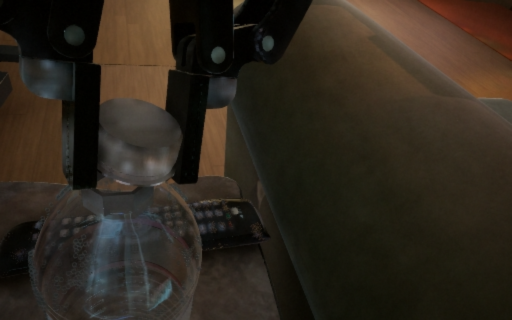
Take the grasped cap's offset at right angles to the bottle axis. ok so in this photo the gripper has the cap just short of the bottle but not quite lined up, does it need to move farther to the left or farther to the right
farther to the left

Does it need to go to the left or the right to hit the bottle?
left

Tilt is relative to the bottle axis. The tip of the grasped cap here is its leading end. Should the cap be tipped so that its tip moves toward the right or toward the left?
Its tip should move toward the right.

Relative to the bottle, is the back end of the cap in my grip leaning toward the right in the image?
Yes

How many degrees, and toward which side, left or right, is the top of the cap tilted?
15 degrees, right

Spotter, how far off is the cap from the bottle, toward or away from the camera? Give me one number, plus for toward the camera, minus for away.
-0.9 mm
